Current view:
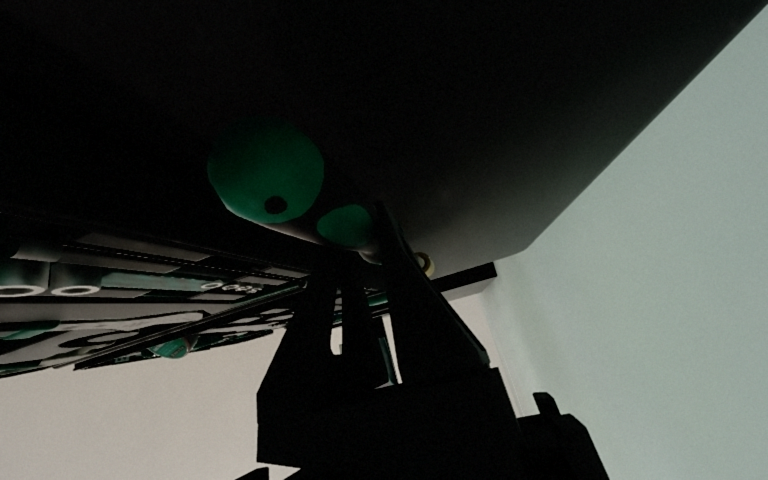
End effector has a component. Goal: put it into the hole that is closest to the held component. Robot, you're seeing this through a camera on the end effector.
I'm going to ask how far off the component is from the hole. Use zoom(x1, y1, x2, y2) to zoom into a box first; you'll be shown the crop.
zoom(370, 220, 470, 320)
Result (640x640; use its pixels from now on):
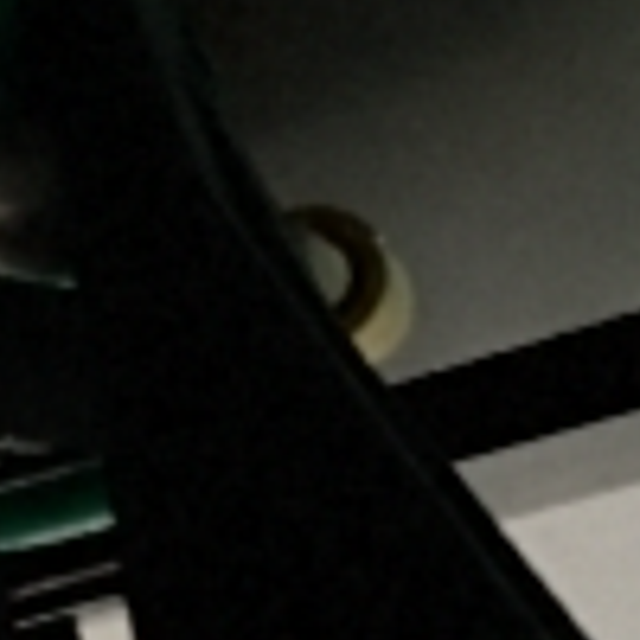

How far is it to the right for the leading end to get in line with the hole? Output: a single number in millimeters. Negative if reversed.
-1.1

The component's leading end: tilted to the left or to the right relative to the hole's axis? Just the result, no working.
right

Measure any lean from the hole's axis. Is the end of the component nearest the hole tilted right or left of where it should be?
right

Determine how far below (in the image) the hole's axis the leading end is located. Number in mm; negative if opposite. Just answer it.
1.2
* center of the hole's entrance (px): [314, 275]
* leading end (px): [314, 277]
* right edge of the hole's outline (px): [357, 274]
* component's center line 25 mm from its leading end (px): [275, 253]
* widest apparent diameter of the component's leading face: 71 px
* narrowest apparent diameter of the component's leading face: 69 px
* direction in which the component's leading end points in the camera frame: [0.32, 0.20, 0.93]
